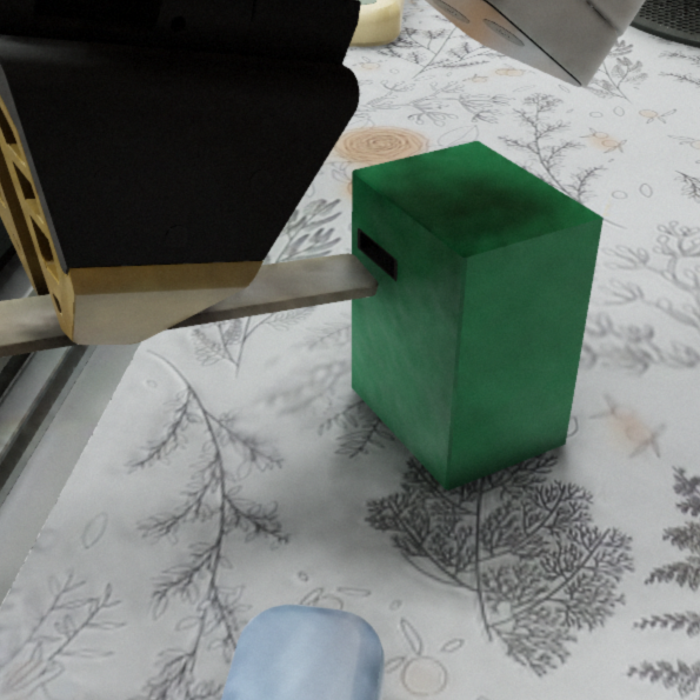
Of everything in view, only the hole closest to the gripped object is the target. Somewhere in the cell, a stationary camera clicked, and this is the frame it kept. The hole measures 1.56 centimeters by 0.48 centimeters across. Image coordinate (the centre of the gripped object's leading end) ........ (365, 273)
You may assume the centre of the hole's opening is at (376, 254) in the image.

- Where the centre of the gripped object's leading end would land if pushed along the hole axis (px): (376, 270)
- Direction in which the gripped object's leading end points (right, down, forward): [0.86, -0.17, 0.48]
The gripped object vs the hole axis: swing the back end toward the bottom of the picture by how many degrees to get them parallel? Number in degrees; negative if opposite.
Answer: 6
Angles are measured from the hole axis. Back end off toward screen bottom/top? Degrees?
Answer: Toward screen top, 6°
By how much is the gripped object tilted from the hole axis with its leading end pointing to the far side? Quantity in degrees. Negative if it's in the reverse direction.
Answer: 6
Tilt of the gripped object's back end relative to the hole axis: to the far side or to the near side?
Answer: Near side
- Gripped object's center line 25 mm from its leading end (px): (270, 287)
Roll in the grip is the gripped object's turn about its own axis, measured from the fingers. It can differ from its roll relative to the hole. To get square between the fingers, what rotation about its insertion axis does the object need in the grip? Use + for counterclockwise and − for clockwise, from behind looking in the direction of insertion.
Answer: 10°
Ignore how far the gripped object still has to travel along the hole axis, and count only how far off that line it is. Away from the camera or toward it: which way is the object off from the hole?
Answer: away
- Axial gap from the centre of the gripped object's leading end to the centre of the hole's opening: 0.003 m
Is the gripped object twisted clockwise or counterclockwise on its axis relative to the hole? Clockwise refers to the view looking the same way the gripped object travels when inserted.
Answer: Clockwise
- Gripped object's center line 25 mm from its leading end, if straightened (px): (269, 300)
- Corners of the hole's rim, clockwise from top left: (360, 230), (394, 259), (393, 277), (360, 248)
